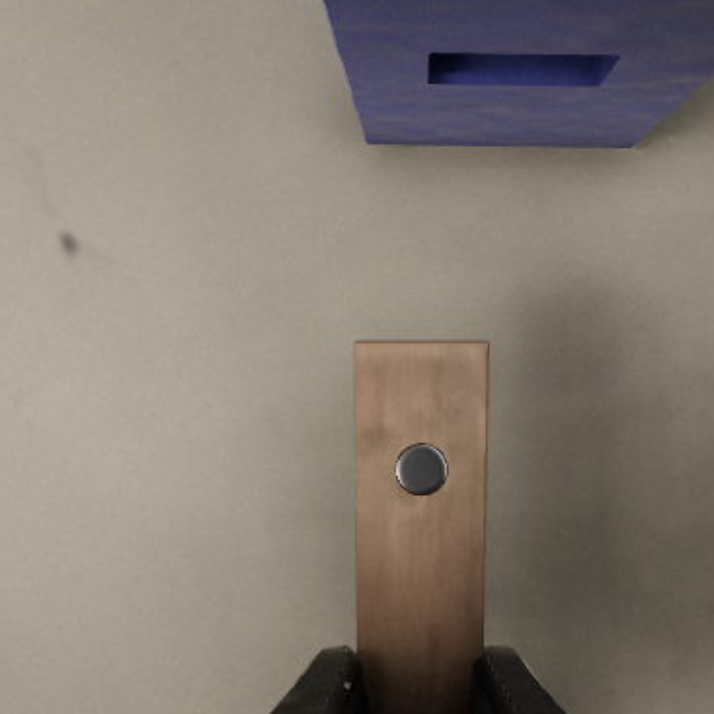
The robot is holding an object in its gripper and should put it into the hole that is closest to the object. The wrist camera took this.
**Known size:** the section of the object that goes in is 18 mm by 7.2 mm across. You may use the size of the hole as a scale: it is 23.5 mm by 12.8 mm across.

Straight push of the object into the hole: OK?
Not yet. Swing the object's back end 3 deg away from the viewer, pivoting on its leading end. Roll it 2 deg anticlockwise, as seen from its back end. Shift the object 12 mm to the right and 4 mm away from the viewer. Then slide it straight in.
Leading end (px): (420, 341)
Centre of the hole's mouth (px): (518, 70)
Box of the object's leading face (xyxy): [353, 340, 490, 342]
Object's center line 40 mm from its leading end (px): (421, 626)
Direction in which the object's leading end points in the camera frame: [0.00, -0.98, -0.18]
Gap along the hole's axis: 34 mm
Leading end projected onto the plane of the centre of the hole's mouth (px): (425, 61)
